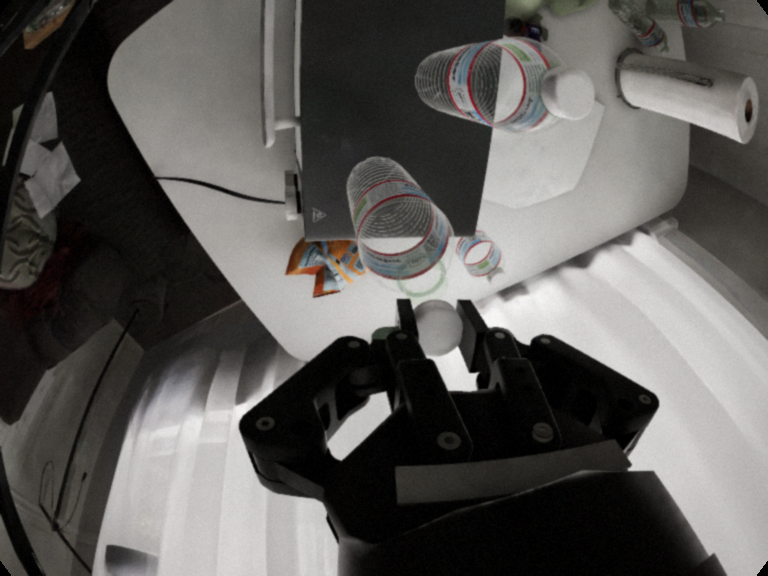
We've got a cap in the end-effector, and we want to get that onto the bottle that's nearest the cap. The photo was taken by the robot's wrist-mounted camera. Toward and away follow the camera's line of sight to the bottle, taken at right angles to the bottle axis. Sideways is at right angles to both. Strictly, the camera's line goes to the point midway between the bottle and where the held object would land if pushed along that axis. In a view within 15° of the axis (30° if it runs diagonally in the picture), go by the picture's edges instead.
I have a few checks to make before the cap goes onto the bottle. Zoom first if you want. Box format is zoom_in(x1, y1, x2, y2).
zoom_in(330, 220, 490, 380)
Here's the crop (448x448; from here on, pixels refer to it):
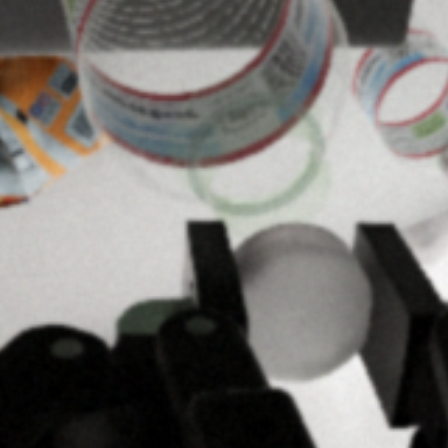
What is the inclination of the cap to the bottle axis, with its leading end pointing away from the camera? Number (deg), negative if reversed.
20
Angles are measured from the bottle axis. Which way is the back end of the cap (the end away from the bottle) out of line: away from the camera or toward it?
Toward it
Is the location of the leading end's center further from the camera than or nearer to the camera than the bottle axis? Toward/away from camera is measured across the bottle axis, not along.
Further
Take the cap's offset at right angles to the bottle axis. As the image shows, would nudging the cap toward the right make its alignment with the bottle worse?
No
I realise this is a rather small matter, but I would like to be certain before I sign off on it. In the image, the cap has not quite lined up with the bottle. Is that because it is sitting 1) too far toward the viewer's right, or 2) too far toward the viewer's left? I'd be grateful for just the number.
2
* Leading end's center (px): [290, 292]
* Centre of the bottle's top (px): [257, 159]
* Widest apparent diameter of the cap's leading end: 148 px
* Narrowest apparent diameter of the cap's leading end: 133 px
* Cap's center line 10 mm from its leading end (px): [300, 315]
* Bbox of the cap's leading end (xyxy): [216, 222, 362, 358]
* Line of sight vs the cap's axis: 25°
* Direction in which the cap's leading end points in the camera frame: [-0.03, -0.28, 0.96]
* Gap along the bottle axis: 25.6 mm
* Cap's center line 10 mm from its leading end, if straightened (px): [305, 330]
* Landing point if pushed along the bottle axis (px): [256, 210]
